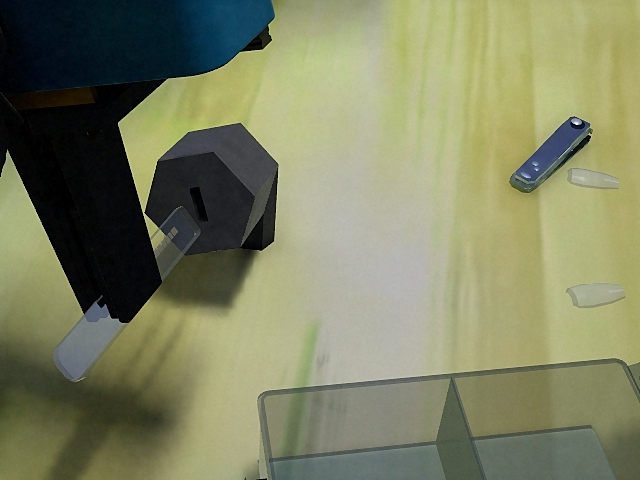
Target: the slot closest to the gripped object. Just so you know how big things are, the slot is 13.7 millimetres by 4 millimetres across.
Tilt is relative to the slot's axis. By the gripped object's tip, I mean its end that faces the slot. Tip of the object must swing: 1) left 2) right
1
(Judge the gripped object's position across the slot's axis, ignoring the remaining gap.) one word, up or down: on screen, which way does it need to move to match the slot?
up
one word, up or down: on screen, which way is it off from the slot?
down
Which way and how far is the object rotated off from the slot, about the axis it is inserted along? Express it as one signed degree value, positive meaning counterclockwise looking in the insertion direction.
+19°
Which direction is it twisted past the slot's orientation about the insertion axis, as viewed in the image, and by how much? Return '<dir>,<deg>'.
counterclockwise,19
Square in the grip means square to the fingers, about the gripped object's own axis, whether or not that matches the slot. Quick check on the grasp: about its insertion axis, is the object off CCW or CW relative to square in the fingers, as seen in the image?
CCW
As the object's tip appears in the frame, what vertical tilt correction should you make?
Tip tilted down
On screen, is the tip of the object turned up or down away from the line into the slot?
up
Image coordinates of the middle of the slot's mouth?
(198, 204)
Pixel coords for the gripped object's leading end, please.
(189, 219)
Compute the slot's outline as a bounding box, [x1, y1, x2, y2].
[189, 186, 208, 222]
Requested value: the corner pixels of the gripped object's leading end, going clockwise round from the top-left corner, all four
(176, 207), (182, 204), (202, 231), (196, 233)
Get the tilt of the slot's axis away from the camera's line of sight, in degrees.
26°
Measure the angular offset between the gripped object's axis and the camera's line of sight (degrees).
41°
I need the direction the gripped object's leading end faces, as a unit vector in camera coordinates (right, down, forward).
[0.33, -0.52, 0.79]
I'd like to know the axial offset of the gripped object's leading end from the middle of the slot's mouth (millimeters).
8.5 mm
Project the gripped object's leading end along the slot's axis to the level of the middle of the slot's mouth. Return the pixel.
(196, 211)
